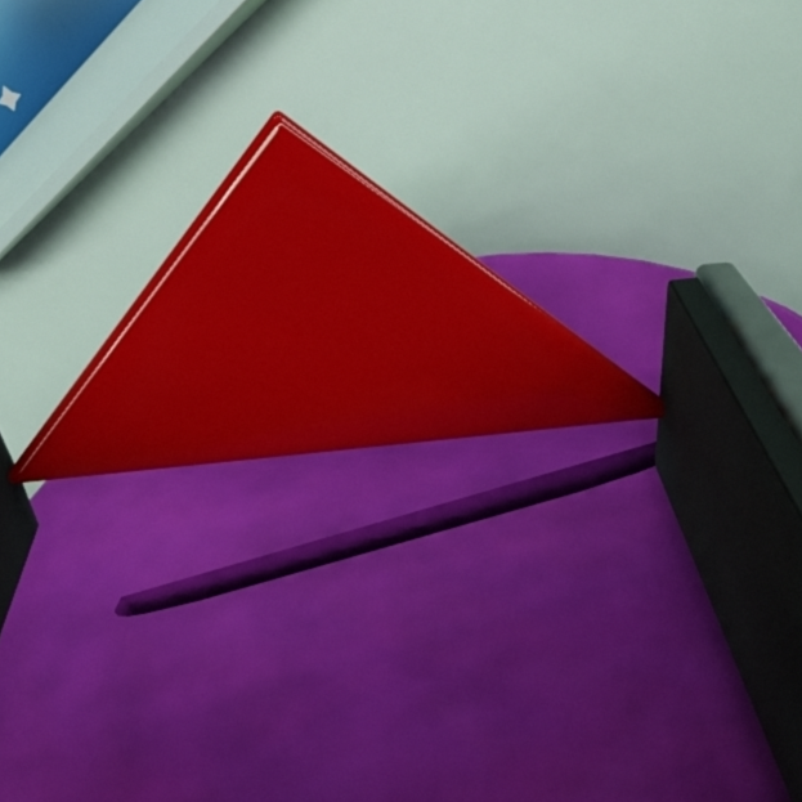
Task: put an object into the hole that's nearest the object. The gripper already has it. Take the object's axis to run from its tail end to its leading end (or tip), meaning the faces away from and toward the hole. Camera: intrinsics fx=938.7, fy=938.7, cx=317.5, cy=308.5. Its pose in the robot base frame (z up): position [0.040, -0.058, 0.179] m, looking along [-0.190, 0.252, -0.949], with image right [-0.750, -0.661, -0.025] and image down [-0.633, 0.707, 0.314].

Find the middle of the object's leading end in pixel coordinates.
(330, 449)
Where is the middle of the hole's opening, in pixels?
(383, 534)
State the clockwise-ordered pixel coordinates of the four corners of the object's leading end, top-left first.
(16, 475), (663, 409), (670, 421), (9, 488)
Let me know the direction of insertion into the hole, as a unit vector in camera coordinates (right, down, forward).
[0.33, 0.80, 0.51]
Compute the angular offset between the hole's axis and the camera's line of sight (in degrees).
45
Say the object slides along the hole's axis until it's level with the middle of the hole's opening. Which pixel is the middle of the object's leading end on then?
(387, 578)
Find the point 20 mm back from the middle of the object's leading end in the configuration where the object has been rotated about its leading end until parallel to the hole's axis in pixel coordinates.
(273, 321)
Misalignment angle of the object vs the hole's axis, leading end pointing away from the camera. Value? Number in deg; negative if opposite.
-7
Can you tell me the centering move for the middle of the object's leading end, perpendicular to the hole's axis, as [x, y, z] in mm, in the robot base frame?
[1.5, -1.4, -8.0]
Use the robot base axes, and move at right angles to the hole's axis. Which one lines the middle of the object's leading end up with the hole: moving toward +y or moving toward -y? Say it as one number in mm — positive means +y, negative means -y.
-1
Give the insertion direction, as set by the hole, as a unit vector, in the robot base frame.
[-0.84, 0.48, -0.24]
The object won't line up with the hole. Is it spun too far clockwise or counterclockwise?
It's spun 3° too far clockwise.
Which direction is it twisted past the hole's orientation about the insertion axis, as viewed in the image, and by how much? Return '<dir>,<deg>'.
clockwise,3
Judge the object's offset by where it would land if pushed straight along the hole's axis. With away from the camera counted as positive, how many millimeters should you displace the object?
8 mm
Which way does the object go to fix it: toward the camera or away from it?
Away from the camera, 8 mm.
